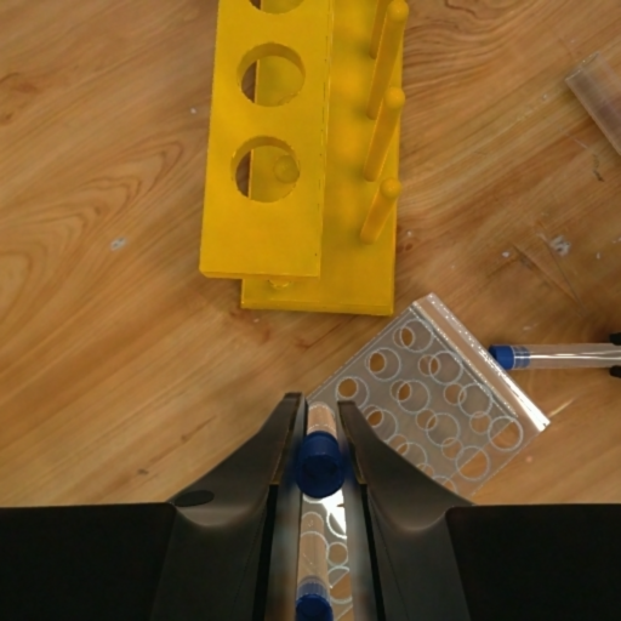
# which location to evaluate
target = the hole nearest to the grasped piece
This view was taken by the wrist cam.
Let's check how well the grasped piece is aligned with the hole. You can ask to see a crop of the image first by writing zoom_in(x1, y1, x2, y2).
zoom_in(250, 390, 380, 520)
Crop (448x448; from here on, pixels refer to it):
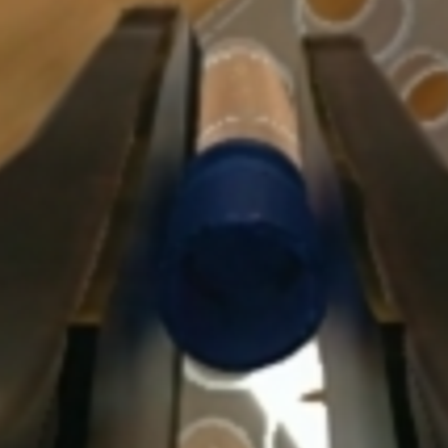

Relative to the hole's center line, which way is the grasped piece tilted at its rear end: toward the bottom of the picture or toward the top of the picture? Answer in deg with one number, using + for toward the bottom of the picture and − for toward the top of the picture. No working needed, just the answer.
16

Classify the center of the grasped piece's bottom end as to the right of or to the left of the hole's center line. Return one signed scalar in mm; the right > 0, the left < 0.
-0.6

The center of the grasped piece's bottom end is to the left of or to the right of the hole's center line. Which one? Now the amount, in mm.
0.6 mm left

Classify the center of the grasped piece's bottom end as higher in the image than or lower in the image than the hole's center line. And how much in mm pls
2.3 mm higher

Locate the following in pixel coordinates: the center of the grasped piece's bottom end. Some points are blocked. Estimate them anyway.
[242, 188]

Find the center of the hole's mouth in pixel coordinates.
[247, 179]

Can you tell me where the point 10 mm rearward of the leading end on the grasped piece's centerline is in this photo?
[241, 250]

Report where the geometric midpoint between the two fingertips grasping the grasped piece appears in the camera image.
[239, 10]

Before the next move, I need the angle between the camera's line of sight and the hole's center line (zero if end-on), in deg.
12

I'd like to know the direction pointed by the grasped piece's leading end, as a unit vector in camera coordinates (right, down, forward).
[0.03, -0.19, 0.98]

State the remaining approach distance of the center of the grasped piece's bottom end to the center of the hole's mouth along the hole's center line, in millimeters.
Unclear from nearly end-on: about 6 to 22 mm. A look from the side would help.

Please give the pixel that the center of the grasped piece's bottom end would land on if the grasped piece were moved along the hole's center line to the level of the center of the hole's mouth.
[241, 154]

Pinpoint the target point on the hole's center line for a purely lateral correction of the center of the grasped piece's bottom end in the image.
[249, 215]

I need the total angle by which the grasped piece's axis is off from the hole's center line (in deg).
16
